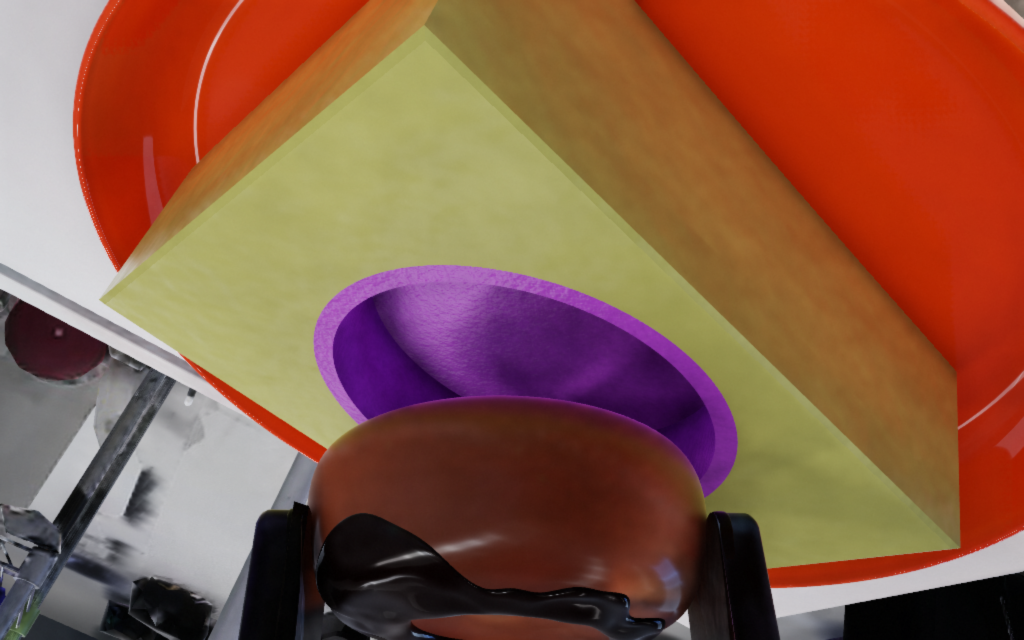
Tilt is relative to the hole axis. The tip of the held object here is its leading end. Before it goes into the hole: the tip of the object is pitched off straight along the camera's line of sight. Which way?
Toward the lens
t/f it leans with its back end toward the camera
false
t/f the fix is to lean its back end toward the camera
true
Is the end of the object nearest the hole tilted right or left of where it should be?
left
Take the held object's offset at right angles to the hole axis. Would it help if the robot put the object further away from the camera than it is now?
No
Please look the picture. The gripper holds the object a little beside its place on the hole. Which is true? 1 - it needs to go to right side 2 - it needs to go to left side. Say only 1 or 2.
2
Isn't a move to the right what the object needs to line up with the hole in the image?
No
